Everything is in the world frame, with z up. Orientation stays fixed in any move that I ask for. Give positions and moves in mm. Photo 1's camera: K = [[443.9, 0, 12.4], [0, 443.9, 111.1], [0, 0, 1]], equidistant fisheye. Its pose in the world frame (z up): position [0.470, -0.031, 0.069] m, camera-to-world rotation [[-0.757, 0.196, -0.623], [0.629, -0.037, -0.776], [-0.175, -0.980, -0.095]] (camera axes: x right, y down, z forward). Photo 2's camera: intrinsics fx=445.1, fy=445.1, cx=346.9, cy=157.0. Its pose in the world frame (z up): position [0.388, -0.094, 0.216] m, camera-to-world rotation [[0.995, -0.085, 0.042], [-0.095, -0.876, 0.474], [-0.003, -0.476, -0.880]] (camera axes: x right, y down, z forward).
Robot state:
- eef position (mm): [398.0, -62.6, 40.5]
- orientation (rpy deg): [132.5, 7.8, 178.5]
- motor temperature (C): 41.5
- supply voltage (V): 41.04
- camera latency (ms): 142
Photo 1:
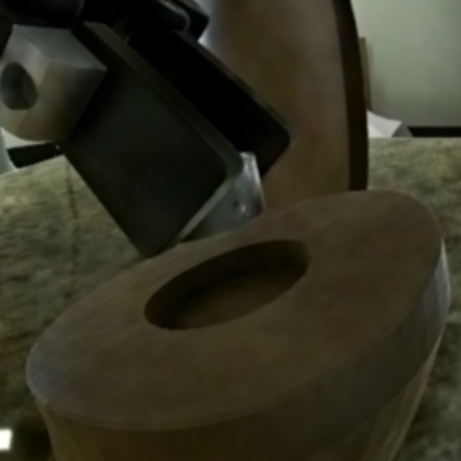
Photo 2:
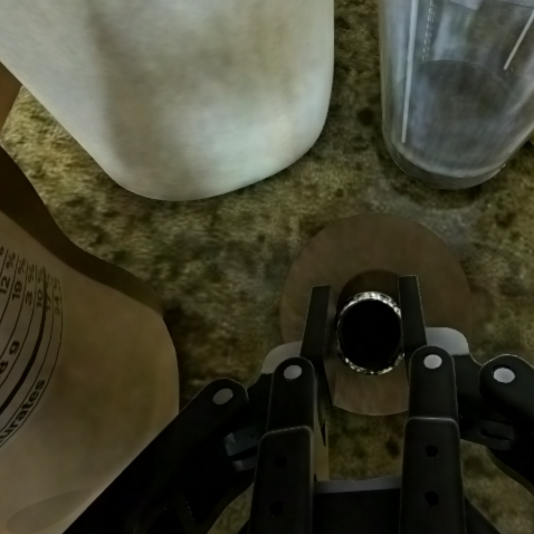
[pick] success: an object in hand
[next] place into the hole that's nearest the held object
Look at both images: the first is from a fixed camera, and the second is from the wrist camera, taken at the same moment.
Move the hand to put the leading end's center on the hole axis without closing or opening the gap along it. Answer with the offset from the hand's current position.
[3.6, 4.7, 1.6]
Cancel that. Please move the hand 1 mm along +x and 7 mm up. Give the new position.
[399.0, -62.6, 47.5]
